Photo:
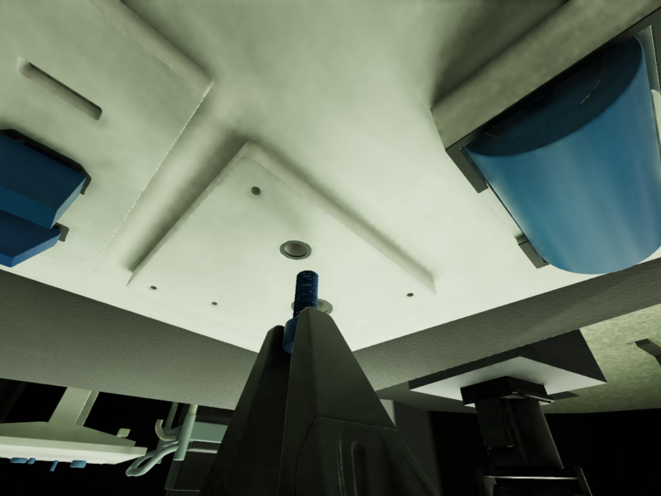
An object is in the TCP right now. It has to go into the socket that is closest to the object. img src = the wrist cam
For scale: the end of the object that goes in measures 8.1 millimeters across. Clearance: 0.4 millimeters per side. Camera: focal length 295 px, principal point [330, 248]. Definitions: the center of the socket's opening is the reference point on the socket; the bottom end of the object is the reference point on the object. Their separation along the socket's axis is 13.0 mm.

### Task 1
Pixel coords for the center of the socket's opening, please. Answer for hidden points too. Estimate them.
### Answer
[295, 250]
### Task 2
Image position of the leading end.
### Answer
[307, 276]
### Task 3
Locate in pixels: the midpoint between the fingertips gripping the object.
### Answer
[300, 322]
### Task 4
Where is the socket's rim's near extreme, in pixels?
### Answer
[296, 243]
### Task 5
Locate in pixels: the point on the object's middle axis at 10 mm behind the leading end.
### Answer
[306, 299]
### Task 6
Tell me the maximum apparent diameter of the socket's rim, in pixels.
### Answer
23 px
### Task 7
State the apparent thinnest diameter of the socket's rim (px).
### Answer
14 px
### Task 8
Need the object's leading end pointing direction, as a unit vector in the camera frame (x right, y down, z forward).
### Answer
[0.00, -0.75, 0.66]
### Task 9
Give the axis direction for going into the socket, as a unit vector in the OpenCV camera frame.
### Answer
[0.03, -0.78, 0.63]
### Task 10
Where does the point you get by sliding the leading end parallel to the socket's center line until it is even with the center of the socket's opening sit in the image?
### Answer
[310, 249]
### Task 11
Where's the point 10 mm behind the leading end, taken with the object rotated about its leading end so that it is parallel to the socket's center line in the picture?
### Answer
[305, 299]
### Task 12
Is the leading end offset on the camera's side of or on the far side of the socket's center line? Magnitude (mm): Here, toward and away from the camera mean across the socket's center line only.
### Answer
camera's side, 2.0 mm
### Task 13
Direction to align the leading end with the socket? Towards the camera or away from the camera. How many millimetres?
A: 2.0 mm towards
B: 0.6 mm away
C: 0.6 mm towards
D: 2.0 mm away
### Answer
D
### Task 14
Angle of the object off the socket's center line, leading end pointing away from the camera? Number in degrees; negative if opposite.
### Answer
3
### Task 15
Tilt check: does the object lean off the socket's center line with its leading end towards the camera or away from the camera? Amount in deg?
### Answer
away, 3 deg
